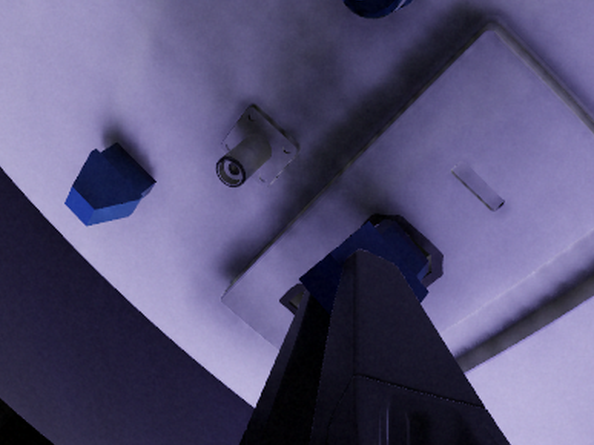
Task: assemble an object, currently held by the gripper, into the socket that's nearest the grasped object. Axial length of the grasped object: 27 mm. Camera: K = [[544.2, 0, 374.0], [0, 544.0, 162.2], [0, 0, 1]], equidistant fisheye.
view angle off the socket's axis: 37°
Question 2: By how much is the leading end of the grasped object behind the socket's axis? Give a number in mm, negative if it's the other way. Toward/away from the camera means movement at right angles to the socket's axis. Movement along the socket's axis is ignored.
-3
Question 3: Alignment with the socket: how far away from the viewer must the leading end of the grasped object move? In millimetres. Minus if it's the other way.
+3
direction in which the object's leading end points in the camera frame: [0.47, -0.31, 0.83]
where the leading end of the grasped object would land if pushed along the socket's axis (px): (404, 242)
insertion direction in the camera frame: [0.28, -0.42, 0.86]
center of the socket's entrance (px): (401, 251)
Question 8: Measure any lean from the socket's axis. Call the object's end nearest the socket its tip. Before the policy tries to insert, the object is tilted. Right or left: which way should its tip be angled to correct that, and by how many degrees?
Left, 12 degrees
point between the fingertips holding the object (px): (351, 279)
